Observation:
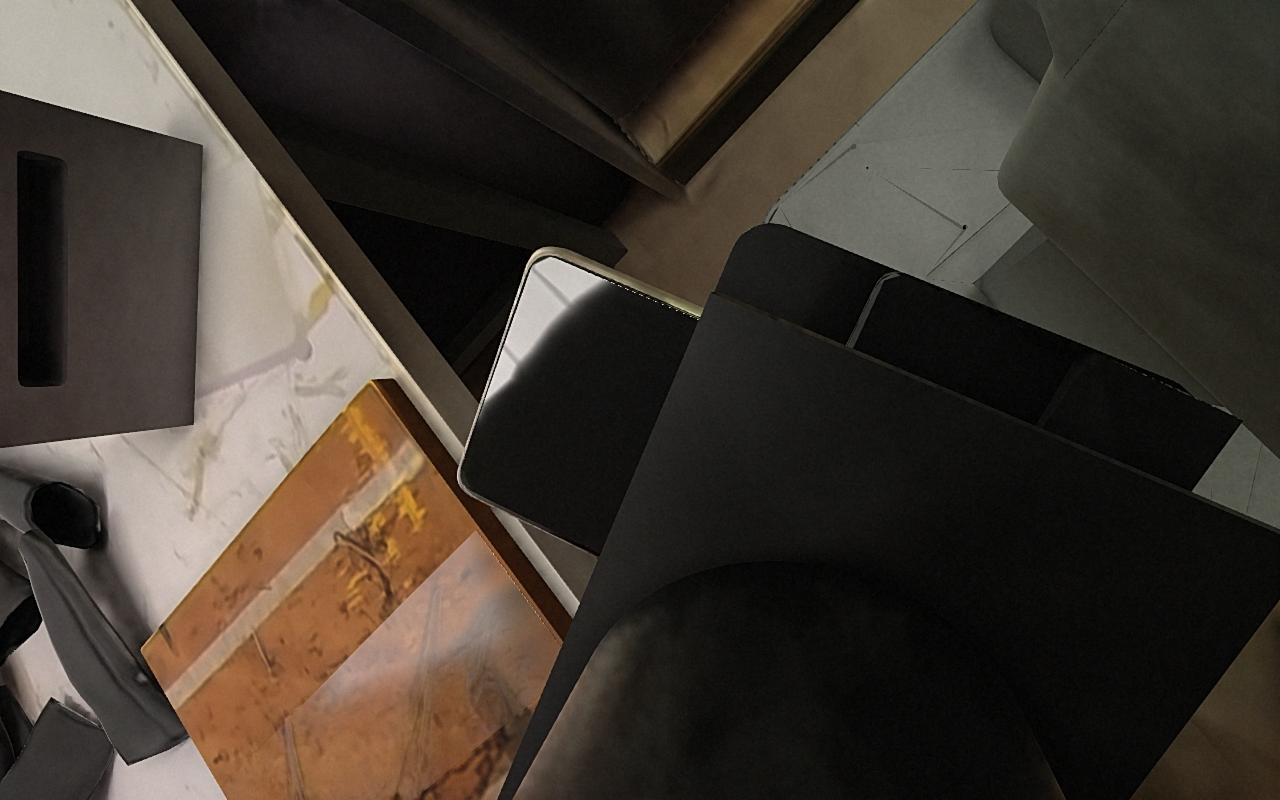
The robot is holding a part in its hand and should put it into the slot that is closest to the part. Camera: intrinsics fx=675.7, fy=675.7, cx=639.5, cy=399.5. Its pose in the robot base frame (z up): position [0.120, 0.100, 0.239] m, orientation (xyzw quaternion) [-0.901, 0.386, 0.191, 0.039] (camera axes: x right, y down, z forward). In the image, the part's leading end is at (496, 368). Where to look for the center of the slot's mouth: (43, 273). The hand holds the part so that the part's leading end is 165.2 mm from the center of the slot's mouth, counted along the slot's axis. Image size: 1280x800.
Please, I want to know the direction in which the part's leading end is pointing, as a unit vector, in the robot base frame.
[-0.32, 0.93, 0.19]

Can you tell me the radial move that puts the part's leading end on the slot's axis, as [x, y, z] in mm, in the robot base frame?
[6.3, 4.4, 23.4]

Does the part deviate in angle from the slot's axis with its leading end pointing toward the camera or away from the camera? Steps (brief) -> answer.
If it were straight, the part would be seen about 57° from end-on
It's seen about 71° from end-on
Its back end leans 71 - 57 = 14° away from the camera, so its leading end points toward the camera
=> Toward

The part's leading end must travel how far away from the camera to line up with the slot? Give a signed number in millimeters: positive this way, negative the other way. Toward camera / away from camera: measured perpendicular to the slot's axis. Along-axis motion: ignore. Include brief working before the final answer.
Leading end at (496, 368), slot at (43, 273)
Gap along the axis ≈ 165.2 mm
Pushed straight in, it lands at (118, 300)
Its miss has a component of 78.5 px away from the camera
Scale that way ≈ 3.25 px/mm
Offset = 78.5 / 3.25 = 24.2 mm
=> -24.2

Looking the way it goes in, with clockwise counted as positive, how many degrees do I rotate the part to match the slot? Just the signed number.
+4

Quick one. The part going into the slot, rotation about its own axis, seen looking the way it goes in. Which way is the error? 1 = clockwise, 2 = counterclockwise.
2

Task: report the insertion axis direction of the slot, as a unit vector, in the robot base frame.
[-0.57, 0.82, 0.00]

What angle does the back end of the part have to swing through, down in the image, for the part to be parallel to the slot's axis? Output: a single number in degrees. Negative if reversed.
-14

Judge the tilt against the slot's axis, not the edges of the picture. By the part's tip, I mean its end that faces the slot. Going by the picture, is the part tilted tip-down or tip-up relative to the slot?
tip-up

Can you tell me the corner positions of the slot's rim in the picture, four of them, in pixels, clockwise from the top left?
(16, 148), (68, 159), (67, 385), (17, 388)

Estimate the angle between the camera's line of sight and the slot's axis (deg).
27°

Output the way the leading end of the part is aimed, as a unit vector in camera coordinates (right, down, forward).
[-0.90, -0.41, 0.13]

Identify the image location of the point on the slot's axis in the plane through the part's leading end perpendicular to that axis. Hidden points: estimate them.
(445, 340)

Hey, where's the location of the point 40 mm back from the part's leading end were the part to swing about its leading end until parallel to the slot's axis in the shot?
(626, 391)
